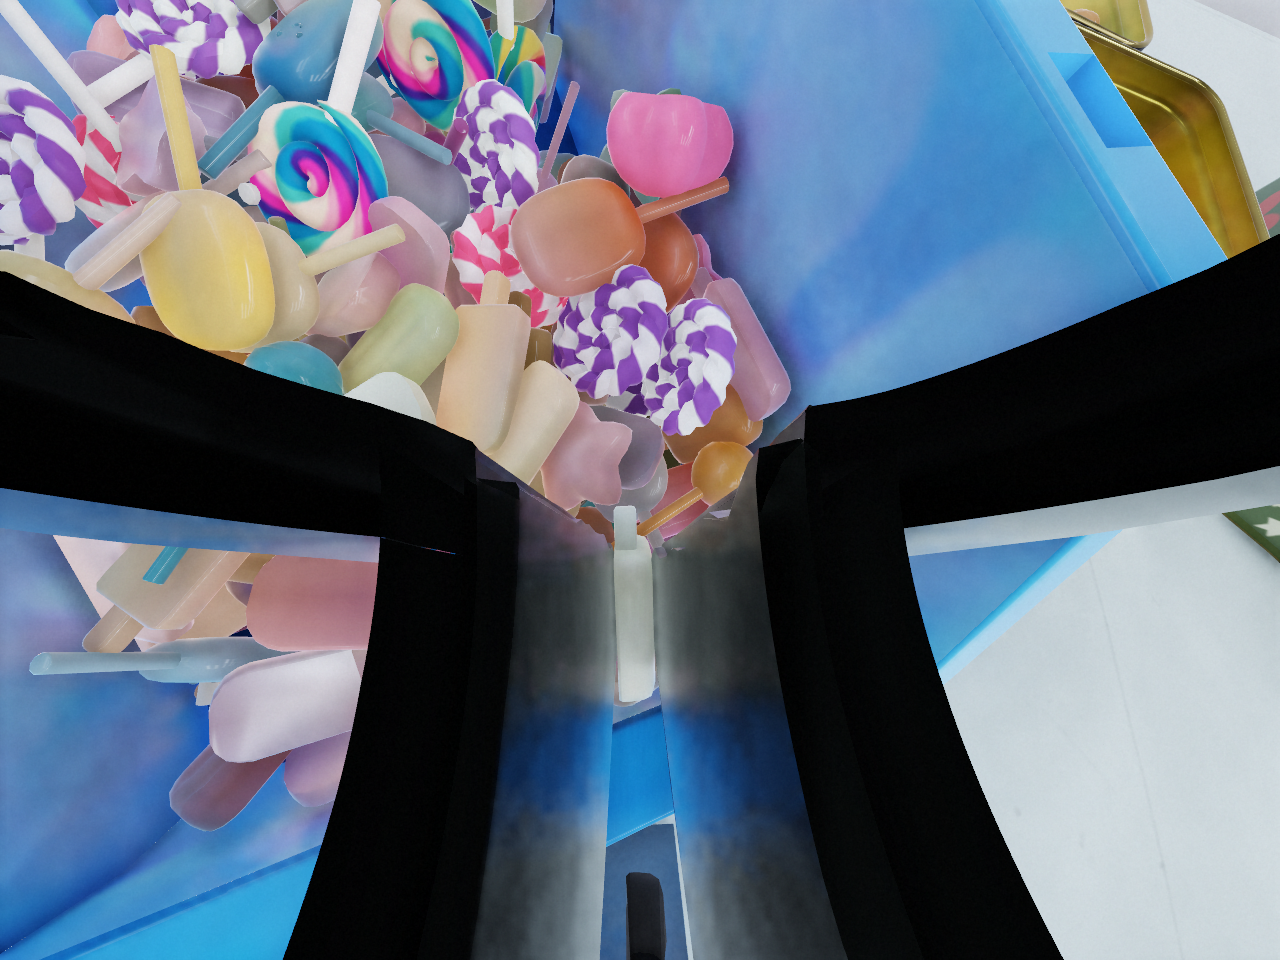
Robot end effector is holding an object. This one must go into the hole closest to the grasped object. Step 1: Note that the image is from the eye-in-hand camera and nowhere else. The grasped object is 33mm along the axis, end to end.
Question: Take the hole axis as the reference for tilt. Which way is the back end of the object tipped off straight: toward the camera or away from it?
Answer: The back end is tipped toward the camera.
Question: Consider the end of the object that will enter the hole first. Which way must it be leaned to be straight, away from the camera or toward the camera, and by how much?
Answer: Toward the camera, 2.0°
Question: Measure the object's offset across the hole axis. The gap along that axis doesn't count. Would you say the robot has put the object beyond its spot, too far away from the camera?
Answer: Yes
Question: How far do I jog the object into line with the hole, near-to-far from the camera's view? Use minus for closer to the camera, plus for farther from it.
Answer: -9.7 mm
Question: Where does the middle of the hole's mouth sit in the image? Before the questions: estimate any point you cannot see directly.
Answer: (645, 917)
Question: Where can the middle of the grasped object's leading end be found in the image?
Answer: (636, 685)
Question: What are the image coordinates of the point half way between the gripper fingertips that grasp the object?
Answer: (632, 540)
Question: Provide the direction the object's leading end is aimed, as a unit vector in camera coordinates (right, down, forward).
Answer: [0.02, 0.97, 0.24]
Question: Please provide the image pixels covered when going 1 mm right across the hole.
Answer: 5.8
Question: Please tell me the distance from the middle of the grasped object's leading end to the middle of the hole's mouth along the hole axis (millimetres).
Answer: 37.8 mm
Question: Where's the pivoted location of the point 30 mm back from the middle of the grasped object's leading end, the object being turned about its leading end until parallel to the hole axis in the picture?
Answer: (629, 520)
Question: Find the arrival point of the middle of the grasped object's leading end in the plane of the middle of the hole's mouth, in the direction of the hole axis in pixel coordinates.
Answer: (643, 860)
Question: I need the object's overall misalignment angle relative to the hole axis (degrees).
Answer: 2.1 deg
